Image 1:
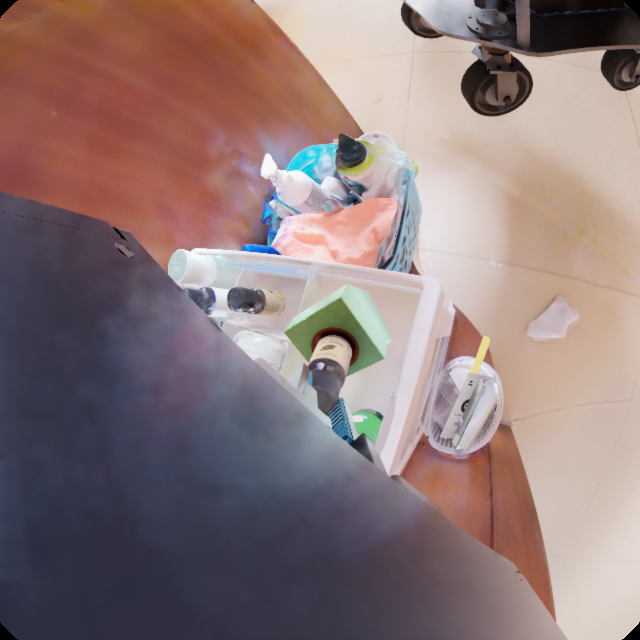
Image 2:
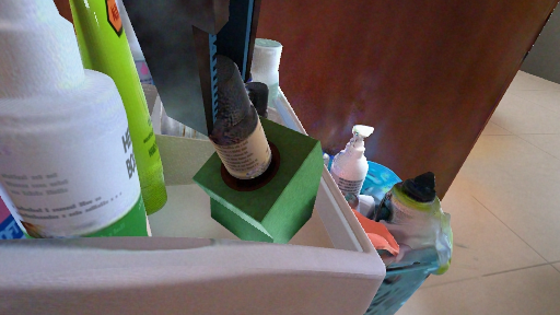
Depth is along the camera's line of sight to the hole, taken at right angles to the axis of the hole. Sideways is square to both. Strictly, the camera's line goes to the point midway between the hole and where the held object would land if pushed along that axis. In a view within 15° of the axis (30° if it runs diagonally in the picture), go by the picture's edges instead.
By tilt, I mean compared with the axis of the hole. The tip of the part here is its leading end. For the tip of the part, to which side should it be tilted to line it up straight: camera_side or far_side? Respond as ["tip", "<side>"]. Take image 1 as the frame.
["tip", "camera_side"]
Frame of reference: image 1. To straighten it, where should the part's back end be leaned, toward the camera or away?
It should be leaned away from the camera.
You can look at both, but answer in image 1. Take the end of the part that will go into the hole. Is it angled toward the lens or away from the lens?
Away from the lens
